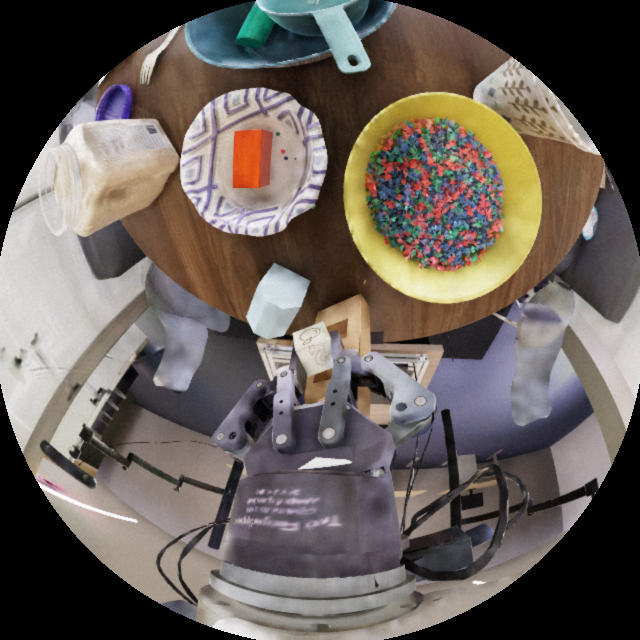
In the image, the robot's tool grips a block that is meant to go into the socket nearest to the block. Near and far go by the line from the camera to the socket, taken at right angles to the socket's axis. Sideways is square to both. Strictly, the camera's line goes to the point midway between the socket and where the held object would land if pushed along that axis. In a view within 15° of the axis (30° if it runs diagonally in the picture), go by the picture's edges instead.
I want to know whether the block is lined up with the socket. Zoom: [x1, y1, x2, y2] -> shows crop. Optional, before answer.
[270, 320, 370, 420]
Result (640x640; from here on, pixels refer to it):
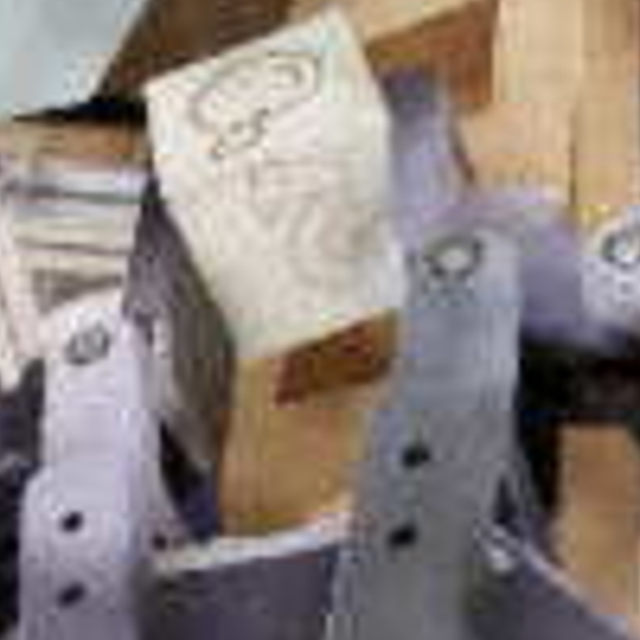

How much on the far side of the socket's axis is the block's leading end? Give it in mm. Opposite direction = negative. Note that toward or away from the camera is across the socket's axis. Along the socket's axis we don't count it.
-1.1

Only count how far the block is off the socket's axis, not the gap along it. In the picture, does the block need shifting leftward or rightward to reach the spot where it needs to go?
It needs shifting rightward.

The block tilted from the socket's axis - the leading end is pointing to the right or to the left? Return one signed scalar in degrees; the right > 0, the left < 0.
-15

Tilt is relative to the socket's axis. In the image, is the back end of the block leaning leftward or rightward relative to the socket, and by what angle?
Rightward, 15°

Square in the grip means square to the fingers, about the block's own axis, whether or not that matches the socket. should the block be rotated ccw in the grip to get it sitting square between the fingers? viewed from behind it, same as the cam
no

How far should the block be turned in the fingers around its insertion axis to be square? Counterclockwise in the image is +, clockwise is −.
-11°

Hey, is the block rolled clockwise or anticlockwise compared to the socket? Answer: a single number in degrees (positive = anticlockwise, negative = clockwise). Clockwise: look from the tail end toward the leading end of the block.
23

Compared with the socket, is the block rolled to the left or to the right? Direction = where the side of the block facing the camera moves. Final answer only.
Right

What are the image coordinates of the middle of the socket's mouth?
(379, 298)

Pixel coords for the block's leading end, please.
(328, 263)

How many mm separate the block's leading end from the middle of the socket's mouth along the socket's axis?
11.7 mm

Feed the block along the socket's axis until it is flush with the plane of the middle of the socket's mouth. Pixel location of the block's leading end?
(371, 311)
